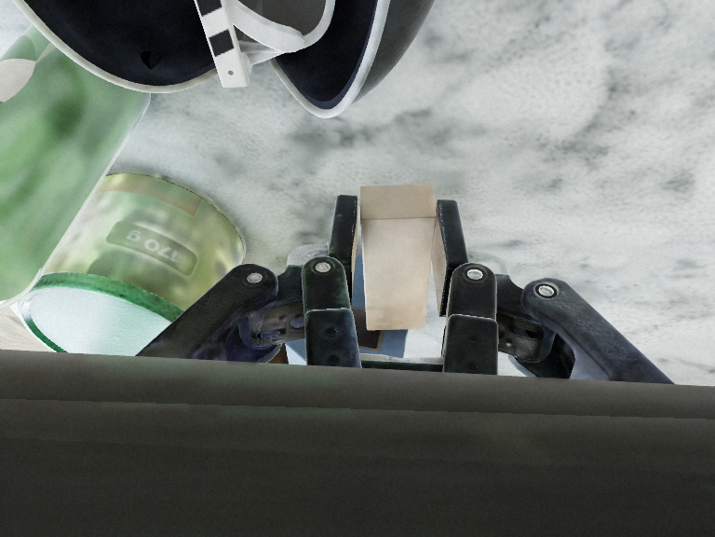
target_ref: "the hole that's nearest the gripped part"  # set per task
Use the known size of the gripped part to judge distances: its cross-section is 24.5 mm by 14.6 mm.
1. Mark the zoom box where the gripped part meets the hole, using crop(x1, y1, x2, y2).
crop(250, 140, 510, 400)
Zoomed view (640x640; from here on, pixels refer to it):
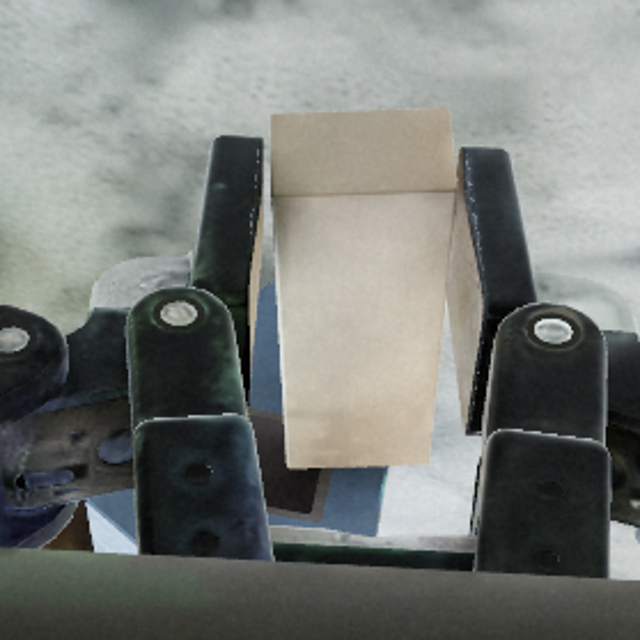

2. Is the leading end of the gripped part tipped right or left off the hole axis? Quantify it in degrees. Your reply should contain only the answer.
3.0 degrees right

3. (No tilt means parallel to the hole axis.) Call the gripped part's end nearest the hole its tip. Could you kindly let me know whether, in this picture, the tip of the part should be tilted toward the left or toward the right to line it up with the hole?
The tip should be tilted toward the left.

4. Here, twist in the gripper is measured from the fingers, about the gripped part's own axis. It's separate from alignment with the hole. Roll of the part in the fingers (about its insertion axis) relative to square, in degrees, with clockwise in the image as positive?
-3.3°

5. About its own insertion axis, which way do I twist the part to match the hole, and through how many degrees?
Clockwise, through 12.7 degrees.

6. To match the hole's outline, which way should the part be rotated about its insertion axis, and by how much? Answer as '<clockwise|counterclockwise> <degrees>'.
clockwise 12.7

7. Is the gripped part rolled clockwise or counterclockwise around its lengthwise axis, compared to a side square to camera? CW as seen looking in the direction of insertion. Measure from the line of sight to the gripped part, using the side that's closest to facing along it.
Counterclockwise

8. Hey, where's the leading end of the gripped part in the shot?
[355, 431]

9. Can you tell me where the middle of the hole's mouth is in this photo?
[244, 456]

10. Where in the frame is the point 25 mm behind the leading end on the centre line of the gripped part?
[357, 354]

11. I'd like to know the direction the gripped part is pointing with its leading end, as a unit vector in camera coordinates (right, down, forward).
[0.04, 0.56, 0.83]

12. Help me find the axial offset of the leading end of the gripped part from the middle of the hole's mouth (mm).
11

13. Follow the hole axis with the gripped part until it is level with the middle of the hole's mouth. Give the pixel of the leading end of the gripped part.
[352, 461]
